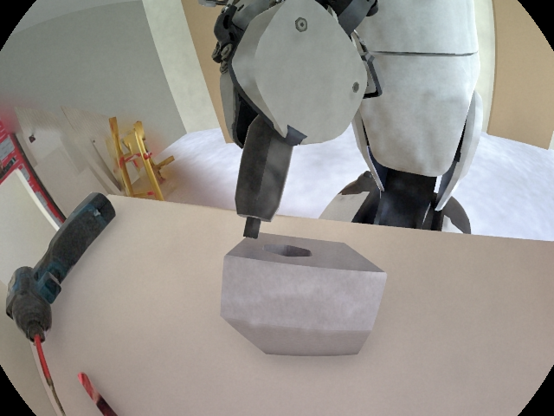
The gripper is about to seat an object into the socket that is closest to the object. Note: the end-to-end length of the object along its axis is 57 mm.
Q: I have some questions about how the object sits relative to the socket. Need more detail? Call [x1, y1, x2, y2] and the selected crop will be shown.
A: [160, 80, 380, 300]
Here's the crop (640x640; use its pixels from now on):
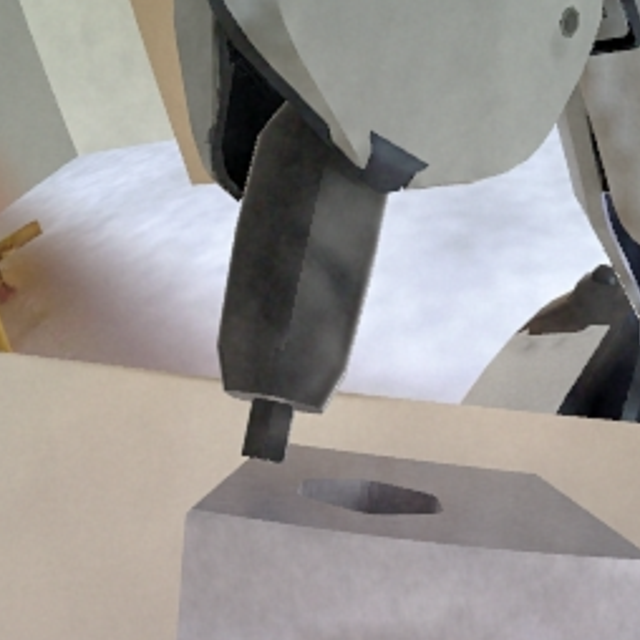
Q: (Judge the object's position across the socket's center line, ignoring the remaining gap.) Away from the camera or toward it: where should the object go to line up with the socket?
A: Away from it
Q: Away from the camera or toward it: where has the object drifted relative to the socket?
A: Toward it
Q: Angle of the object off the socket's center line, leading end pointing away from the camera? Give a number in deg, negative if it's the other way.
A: -11.5
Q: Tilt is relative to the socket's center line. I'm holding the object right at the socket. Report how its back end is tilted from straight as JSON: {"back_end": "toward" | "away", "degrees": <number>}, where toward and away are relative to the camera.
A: {"back_end": "away", "degrees": 11.5}
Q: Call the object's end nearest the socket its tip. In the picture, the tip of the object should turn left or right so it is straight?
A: right
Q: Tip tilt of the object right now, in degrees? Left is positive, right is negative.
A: +3.6°
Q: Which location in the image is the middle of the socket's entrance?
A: [370, 495]
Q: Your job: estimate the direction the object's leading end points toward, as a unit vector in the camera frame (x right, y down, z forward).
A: [-0.18, 0.97, -0.17]
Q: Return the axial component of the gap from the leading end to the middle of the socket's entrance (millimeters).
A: 3 mm
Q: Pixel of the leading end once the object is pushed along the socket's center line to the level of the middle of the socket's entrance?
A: [259, 488]
